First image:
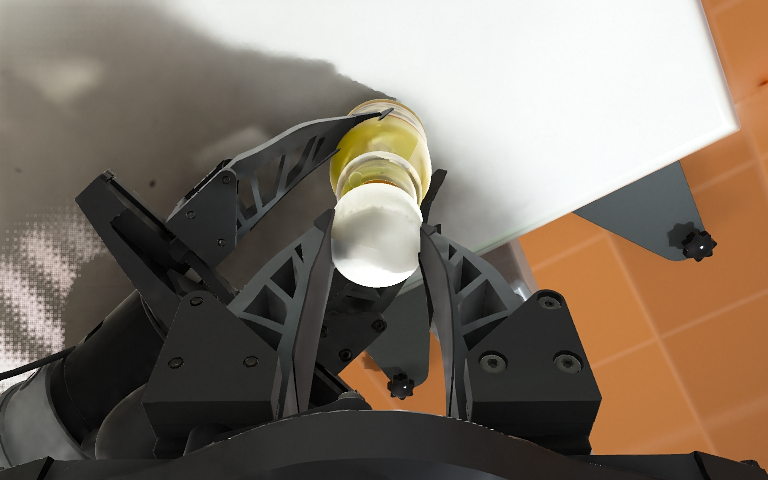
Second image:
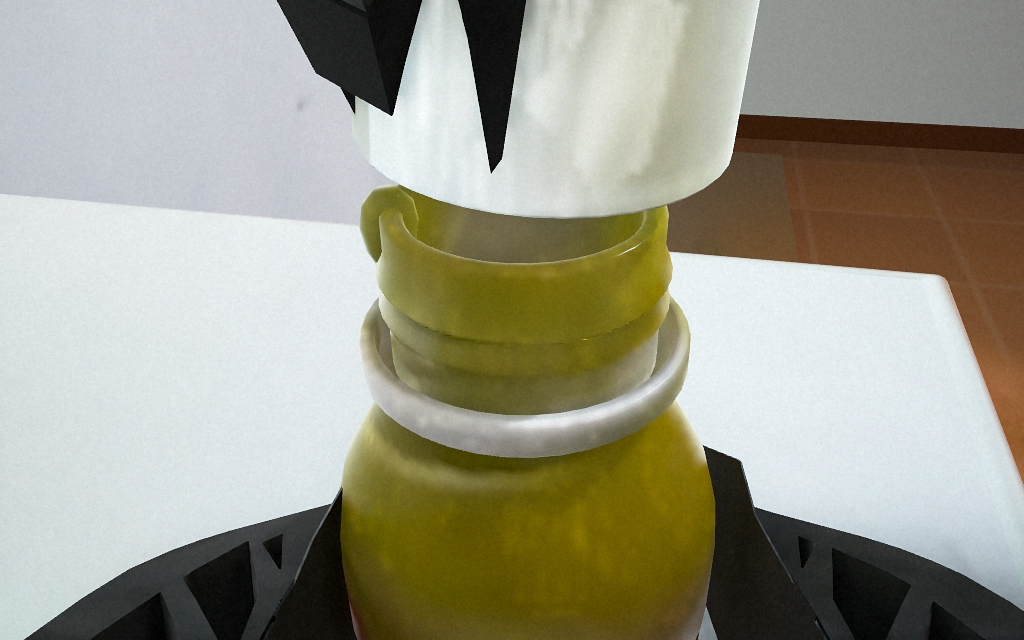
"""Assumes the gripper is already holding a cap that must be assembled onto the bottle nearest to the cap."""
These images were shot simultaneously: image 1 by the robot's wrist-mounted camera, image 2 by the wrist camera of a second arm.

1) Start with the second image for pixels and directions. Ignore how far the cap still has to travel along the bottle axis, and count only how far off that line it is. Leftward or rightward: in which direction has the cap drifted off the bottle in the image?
Rightward
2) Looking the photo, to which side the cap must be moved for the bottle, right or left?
Left
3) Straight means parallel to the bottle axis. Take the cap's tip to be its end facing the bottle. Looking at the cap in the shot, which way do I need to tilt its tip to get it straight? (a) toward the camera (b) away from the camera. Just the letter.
a
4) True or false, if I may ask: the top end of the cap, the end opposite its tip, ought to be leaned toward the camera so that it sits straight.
False
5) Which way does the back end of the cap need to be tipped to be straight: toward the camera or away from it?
The back end needs to be tipped away from the camera.
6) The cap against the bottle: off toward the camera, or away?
toward the camera
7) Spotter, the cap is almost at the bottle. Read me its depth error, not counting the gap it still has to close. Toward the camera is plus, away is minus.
+1.8 mm
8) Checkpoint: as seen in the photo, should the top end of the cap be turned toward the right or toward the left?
left
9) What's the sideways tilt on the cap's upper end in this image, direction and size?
Right, 3°
